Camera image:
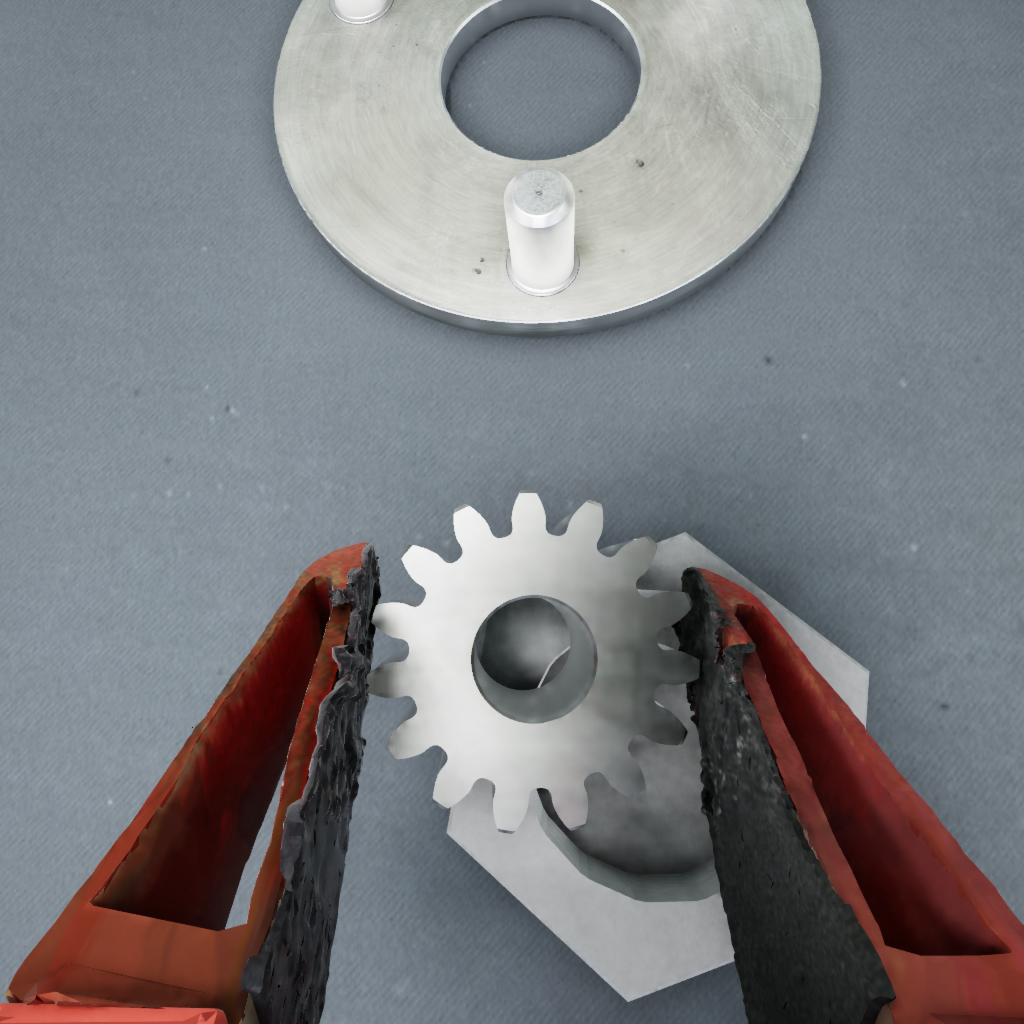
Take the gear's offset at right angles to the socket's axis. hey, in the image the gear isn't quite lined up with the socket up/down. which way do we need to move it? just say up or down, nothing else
down

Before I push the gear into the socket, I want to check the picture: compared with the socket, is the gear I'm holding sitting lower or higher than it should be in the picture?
higher

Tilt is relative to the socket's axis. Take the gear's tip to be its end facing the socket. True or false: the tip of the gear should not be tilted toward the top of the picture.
True

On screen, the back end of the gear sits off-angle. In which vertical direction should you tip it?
Up

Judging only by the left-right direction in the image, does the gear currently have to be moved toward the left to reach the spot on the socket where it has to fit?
No

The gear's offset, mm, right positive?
-21.3 mm

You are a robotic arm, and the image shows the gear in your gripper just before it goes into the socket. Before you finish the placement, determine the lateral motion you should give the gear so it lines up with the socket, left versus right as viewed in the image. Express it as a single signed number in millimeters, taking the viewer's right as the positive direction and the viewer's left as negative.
+21.3 mm

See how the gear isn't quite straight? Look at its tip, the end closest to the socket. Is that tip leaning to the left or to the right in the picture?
Left

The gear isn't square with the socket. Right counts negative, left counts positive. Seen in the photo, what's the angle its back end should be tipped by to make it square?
7°
